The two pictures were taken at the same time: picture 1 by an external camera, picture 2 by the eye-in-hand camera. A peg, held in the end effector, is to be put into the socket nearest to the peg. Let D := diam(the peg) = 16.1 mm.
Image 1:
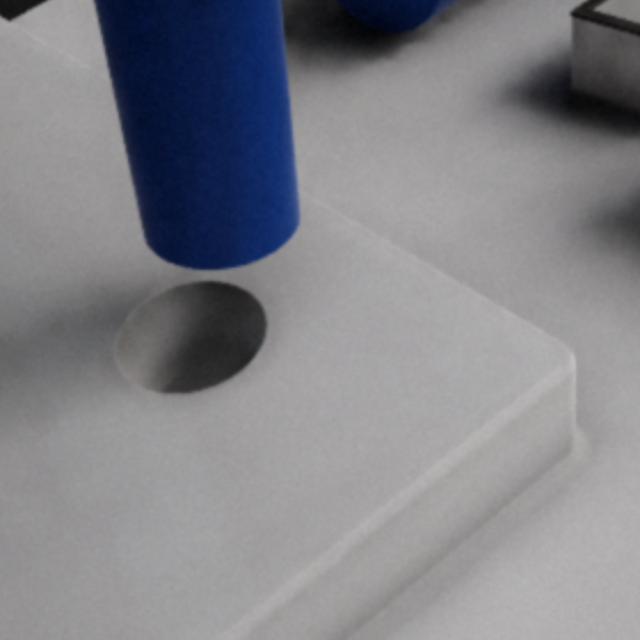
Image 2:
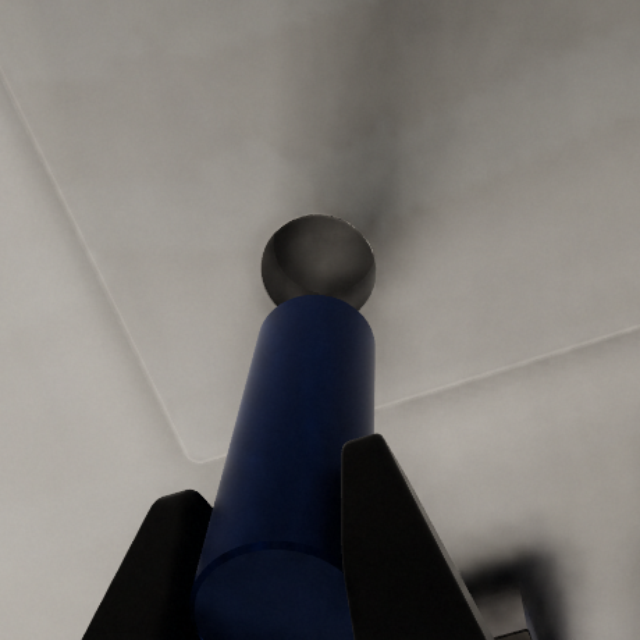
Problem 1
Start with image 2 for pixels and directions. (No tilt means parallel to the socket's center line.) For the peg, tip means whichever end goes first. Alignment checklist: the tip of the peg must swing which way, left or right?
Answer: right
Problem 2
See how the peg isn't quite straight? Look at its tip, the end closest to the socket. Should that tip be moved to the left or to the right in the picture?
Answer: Right
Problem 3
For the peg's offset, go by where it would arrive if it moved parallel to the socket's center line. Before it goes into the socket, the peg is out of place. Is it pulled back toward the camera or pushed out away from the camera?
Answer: Pushed out
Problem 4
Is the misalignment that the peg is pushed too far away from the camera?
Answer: Yes
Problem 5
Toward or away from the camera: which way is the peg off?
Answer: Away from the camera
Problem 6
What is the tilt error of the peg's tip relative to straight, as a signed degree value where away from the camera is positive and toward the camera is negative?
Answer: -5.6°
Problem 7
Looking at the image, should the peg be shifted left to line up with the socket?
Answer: Yes
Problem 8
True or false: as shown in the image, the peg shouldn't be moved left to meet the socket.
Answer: False
